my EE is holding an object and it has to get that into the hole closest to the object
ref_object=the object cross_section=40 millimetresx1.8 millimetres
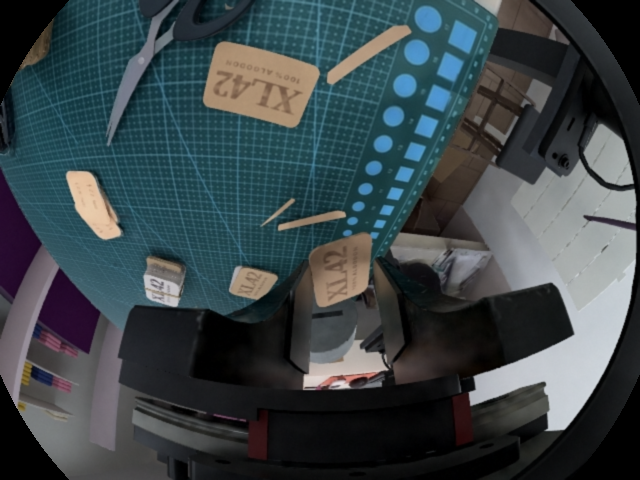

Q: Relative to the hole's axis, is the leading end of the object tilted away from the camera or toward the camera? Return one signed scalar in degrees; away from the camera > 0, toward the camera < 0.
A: -7

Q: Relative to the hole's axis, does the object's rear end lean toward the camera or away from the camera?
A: away
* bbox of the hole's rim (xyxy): [294, 310, 343, 320]

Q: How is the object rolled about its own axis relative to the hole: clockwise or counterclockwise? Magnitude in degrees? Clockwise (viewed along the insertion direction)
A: 16° counterclockwise

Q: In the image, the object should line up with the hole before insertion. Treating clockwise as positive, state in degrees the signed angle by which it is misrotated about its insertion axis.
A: -16°
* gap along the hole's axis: 35 mm

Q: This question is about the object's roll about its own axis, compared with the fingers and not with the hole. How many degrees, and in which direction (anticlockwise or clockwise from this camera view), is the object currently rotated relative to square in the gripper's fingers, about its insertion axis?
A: 22°, anticlockwise

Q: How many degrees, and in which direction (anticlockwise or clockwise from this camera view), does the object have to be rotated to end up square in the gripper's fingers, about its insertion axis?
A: 22°, clockwise

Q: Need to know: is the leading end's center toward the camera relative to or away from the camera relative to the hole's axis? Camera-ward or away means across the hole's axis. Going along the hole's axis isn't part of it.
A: toward
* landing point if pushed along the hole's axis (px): [342, 317]
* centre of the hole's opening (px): [318, 315]

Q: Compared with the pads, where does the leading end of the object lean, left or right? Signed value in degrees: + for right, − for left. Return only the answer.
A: -1
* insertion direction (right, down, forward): [0.08, 0.66, 0.75]
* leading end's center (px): [342, 299]
